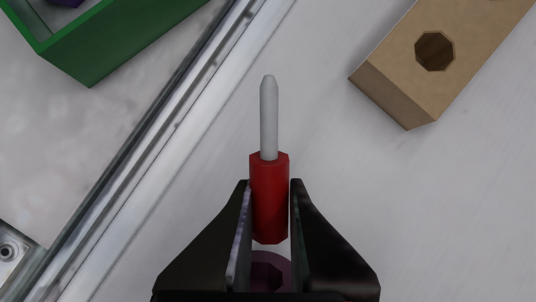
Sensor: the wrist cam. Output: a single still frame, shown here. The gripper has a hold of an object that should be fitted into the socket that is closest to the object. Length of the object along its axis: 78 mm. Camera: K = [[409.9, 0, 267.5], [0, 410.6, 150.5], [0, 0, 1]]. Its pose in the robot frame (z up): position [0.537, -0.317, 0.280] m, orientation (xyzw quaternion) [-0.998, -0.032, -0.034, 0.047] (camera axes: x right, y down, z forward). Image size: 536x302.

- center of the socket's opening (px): (260, 277)
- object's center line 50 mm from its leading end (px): (269, 138)
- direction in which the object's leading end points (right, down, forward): [0.00, 0.92, 0.38]
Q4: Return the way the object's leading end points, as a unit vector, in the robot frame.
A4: [0.09, -0.88, -0.47]
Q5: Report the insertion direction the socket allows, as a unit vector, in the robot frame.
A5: [0.00, -0.85, -0.52]
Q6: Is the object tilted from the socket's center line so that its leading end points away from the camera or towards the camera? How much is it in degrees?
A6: towards, 3°
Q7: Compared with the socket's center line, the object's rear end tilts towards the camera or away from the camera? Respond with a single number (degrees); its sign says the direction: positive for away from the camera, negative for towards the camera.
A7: 3
